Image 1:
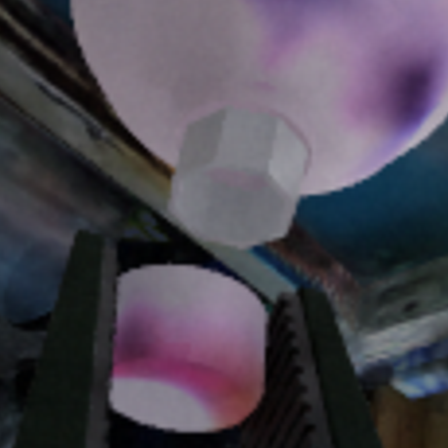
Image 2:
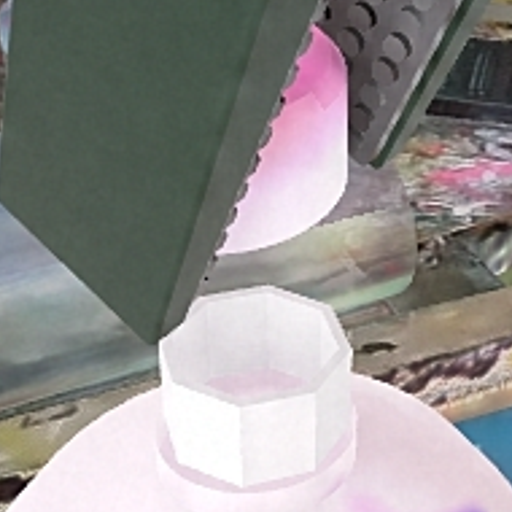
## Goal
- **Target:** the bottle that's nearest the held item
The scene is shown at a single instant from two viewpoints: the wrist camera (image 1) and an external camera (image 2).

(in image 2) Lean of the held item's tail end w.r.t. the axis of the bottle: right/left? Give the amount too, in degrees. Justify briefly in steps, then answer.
Leading end at (224, 177)
10 mm back along its center line: (218, 103)
If it were straight, that would be at (221, 99)
The difference has a component of 3.3 px left
At about 9.42 px/mm, that's 3.3 / 9.42 = 0.4 mm
Its tail end leans asin(0.4 / 10) = 2° that way, so its leading end points right
Answer: 2° left
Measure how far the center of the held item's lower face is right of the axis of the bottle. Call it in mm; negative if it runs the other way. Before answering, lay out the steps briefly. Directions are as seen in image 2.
Leading end at (224, 177), bottle at (255, 342)
Gap along the axis ≈ 19.2 mm
Pushed straight on, it lands at (229, 312)
Its miss has a component of 25.1 px left
Scale that way ≈ 8.53 px/mm
Offset = 25.1 / 8.53 = 2.9 mm
Answer: -2.9
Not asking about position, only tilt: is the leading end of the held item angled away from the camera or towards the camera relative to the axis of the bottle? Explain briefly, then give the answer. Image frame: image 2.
If it were straight, the held item would be seen about 58° from end-on
It's seen about 53° from end-on
Its tail end leans 58 - 53 = 5° towards the camera, so its leading end points away from the camera
Answer: away
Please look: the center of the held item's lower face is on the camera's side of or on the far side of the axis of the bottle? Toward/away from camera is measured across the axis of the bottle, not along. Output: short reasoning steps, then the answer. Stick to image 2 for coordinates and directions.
Image 2: leading end at (224, 177), bottle at (255, 342)
Image 1: leading end at (184, 313), bottle at (230, 207)
Let g be the gap along the axis, d the offset away from image 2's camera, and s the offset to the right in image 2
s ≈ -2.9 mm
In image 2 it looks 18.6 mm out along the axis: 0.77 g + 0.63 d + 0.01 s = 18.6
In image 1 it looks -3.5 mm across the axis (right is positive): -0.85 d - 0.52 s = -3.5
Solving: g = 19.4 mm, d = 5.9 mm
Answer: far side
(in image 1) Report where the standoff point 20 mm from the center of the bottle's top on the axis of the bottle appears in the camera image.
(208, 303)
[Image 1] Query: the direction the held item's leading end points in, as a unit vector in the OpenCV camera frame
[0.14, -0.86, 0.49]
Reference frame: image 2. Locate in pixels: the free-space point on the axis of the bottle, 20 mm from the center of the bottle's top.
(252, 199)
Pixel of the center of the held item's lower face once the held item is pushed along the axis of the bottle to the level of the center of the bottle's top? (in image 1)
(205, 223)
